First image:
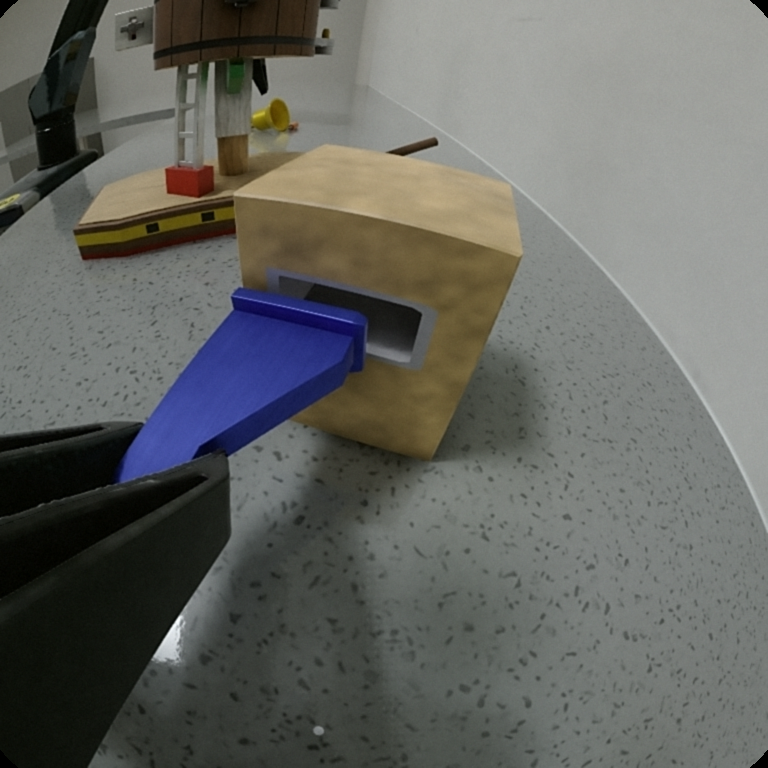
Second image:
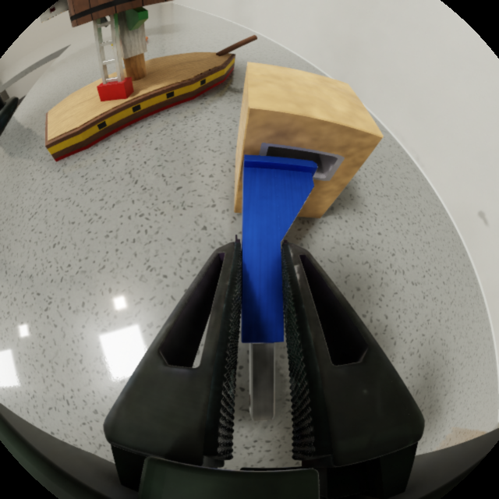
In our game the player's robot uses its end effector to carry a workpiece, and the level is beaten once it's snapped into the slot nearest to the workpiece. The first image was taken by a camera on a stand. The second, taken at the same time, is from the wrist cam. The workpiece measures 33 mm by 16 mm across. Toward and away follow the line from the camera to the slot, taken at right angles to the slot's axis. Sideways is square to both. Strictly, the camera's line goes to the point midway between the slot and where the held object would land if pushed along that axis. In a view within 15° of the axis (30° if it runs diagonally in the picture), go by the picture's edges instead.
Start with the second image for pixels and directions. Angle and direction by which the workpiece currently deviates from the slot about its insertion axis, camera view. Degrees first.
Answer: 3° counterclockwise
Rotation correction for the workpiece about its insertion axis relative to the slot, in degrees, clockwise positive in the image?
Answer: +3
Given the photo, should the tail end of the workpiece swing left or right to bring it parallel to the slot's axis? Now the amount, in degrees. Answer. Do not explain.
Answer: Right, 1 degree
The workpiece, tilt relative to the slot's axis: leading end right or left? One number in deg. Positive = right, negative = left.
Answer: 1
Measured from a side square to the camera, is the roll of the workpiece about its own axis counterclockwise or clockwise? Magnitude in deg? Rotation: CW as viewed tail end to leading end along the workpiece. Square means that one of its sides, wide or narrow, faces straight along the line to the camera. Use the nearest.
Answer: Clockwise, 15 degrees
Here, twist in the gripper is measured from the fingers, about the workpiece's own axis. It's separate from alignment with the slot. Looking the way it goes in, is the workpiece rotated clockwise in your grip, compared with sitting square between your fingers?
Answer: Yes
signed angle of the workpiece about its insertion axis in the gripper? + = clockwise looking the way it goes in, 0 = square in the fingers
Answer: +7°
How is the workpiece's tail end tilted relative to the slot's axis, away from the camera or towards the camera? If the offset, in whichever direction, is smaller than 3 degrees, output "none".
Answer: none
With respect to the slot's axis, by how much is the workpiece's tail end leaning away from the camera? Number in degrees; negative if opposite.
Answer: 1
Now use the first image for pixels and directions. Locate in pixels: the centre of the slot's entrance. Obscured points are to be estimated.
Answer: [345, 320]
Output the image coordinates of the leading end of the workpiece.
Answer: [301, 324]
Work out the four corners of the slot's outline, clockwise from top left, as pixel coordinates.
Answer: [278, 275], [423, 310], [408, 364], [281, 329]
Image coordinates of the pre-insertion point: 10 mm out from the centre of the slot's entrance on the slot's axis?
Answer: [330, 348]
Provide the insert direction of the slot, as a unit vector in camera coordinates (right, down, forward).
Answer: [0.25, -0.71, 0.66]
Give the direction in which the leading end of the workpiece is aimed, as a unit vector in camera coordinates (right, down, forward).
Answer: [0.26, -0.72, 0.64]
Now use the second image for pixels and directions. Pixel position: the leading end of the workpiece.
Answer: [278, 168]
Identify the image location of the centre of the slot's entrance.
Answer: [300, 163]
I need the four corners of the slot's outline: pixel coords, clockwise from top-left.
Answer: [268, 146], [338, 157], [325, 178], [261, 171]
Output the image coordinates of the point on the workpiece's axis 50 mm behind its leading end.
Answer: [286, 274]
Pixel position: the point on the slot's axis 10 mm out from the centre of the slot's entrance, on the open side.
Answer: [303, 179]
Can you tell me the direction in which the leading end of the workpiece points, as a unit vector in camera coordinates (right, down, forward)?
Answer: [0.00, -0.94, 0.35]
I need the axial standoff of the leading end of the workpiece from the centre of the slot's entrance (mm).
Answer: 2 mm
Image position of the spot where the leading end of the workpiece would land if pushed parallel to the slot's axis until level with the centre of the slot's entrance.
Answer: [278, 165]
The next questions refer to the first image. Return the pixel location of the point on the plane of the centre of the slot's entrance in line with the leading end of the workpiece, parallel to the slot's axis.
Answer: [305, 319]
